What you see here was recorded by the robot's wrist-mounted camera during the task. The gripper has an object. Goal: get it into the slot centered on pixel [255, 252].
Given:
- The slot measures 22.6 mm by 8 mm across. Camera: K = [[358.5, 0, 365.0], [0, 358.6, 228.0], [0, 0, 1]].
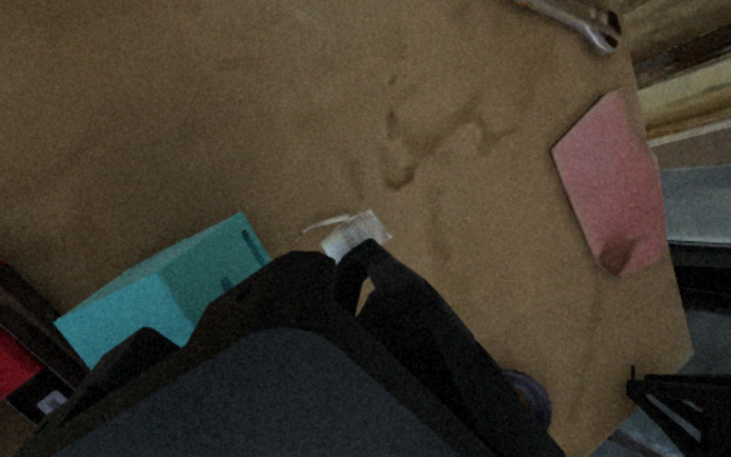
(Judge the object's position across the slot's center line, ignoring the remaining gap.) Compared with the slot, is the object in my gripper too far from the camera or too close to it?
It's too close to the camera.

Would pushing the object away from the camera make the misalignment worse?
No

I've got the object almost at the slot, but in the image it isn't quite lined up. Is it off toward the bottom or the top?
bottom

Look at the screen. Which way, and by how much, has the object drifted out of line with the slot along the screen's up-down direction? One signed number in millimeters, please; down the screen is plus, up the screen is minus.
+15 mm

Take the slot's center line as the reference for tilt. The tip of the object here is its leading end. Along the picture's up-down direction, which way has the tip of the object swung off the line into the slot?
Downward
